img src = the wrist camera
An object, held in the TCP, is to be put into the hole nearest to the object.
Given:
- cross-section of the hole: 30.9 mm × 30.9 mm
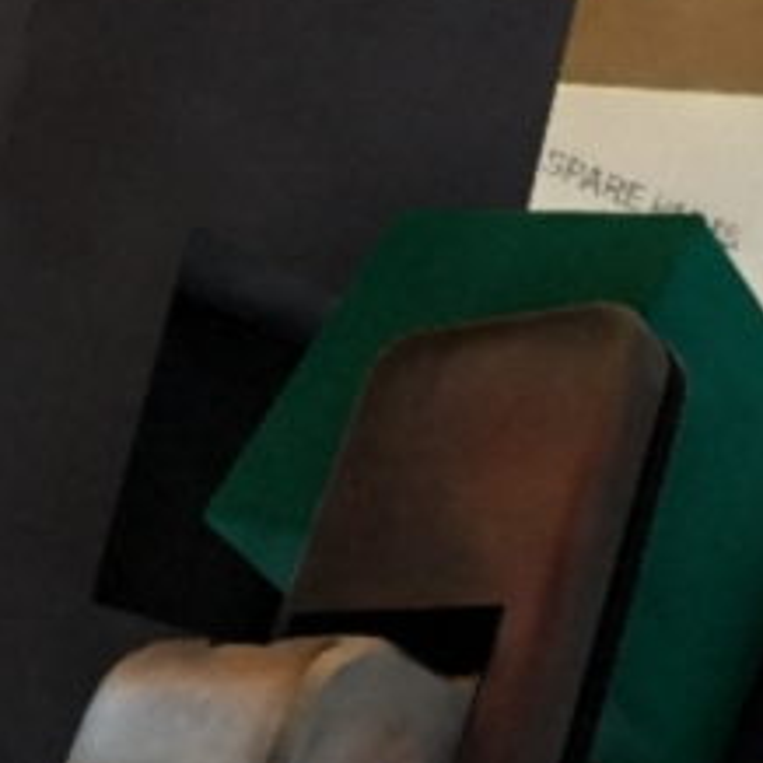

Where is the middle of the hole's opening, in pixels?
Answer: (284, 465)
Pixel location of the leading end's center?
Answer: (409, 470)
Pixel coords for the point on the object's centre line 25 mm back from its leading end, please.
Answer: (658, 507)
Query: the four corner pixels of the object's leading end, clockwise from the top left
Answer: (397, 204), (582, 432), (420, 723), (196, 516)
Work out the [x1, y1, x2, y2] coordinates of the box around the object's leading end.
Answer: [196, 204, 582, 723]
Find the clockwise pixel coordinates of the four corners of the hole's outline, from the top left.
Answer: (192, 222), (446, 352), (367, 684), (89, 600)
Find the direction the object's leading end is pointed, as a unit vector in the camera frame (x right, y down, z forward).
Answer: [-0.74, -0.10, 0.66]
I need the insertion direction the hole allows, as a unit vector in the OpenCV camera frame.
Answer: [-0.76, -0.03, 0.65]
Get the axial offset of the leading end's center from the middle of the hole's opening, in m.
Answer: 0.0148 m
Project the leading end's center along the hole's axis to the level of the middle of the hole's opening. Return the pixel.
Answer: (283, 463)
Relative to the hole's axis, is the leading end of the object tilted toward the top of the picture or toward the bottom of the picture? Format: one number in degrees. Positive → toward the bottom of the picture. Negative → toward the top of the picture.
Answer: -4
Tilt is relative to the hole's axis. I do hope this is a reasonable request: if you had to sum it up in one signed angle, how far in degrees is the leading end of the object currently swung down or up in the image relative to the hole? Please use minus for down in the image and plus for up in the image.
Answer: +4°
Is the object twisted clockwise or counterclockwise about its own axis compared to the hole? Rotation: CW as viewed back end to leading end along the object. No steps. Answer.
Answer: Clockwise
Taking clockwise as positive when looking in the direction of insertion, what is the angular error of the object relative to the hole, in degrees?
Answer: 19°
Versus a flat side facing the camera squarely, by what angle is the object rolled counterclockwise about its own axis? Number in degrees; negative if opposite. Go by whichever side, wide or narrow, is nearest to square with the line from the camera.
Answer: -30
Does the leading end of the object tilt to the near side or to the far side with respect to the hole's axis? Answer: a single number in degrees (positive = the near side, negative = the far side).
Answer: -1
